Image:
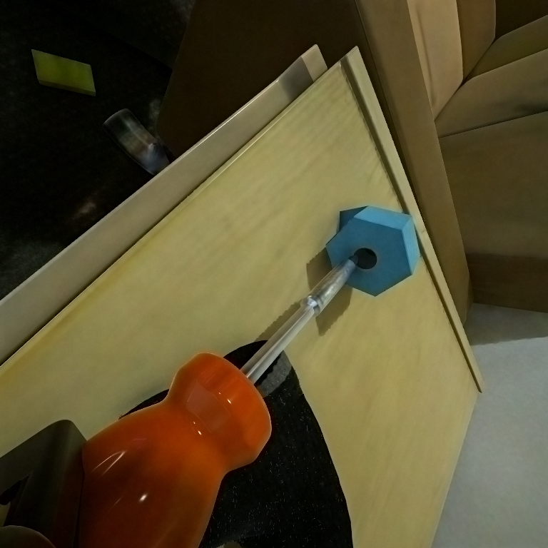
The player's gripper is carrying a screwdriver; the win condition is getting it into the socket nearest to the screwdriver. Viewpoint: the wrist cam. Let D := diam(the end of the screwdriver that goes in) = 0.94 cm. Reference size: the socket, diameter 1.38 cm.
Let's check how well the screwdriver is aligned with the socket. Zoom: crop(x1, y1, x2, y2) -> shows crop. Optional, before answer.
crop(310, 210, 410, 310)
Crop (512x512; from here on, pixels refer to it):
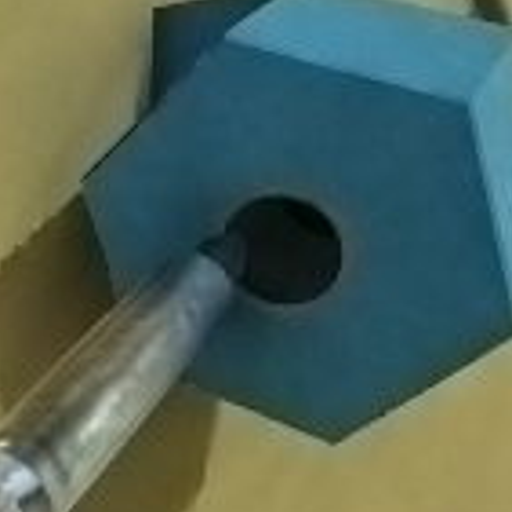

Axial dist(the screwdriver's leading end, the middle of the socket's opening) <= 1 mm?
Yes

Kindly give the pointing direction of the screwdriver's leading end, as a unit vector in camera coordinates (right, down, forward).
[0.58, -0.42, 0.70]

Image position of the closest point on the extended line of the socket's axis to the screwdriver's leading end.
[279, 252]

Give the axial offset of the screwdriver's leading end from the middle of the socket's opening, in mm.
0.4

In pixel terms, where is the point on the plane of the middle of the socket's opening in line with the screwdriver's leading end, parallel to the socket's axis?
[239, 239]

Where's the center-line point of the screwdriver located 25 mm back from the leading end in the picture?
[158, 327]

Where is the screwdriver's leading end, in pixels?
[237, 240]
